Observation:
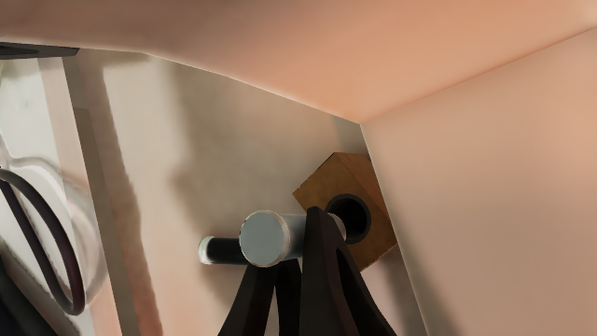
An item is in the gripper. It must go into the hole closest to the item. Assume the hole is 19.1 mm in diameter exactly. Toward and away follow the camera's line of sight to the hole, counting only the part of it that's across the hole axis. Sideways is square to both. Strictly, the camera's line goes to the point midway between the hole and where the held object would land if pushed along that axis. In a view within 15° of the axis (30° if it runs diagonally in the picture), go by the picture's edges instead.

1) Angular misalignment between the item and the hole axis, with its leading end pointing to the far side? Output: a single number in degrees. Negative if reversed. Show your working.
If it were straight, the item would be seen about 27° from end-on
It's seen about 23° from end-on
Its rear end leans 27 - 23 = 4° to the near side, so its leading end points to the far side
Answer: 4
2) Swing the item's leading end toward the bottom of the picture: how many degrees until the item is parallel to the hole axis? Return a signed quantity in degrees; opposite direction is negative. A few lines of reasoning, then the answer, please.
Leading end at (327, 233)
50 mm back along its center line: (261, 238)
If it were straight, that would be at (255, 259)
The difference has a component of 17.8 px toward the top of the picture
At about 3.43 px/mm, that's 17.8 / 3.43 = 5.2 mm
Its rear end leans asin(5.2 / 50) = 6° that way, so its leading end points toward the bottom of the picture
Answer: -6
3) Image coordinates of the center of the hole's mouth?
(346, 218)
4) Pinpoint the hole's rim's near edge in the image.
(365, 212)
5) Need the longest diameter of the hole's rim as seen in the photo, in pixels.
42 px
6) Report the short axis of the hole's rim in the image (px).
38 px
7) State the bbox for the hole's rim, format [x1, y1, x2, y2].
[327, 198, 366, 239]
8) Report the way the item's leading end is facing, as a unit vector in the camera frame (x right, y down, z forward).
[0.45, 0.12, 0.88]
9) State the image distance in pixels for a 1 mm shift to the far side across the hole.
2.0
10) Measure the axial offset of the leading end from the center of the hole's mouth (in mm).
22.5 mm
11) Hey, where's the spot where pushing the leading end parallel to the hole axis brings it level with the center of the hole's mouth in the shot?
(348, 225)
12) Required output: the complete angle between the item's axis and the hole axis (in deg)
8°
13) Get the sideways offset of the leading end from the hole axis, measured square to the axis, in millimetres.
3.2 mm
